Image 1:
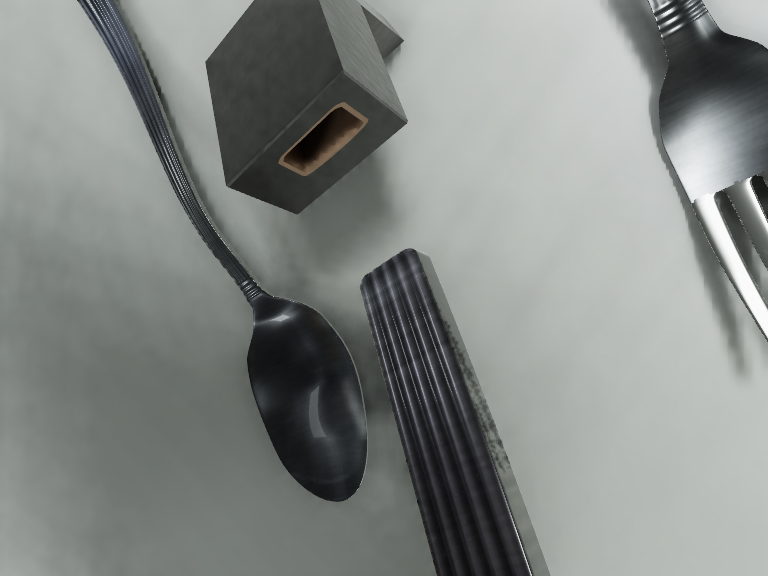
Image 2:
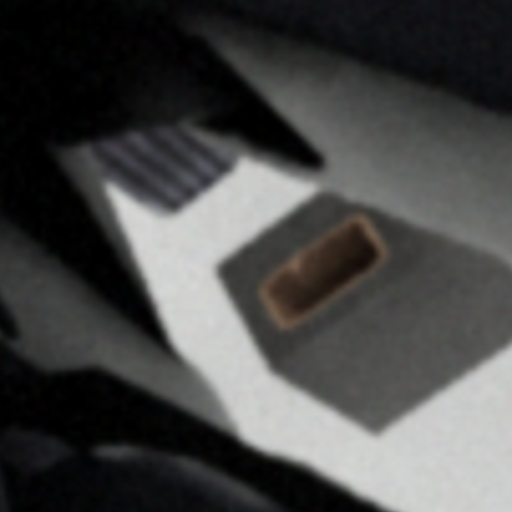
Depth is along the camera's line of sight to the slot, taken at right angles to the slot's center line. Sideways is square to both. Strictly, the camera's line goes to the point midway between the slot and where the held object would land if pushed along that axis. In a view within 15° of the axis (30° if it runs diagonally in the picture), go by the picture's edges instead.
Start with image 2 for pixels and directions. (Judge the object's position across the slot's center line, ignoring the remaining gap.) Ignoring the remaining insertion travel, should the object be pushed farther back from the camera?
No.

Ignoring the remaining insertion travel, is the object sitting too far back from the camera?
Yes.
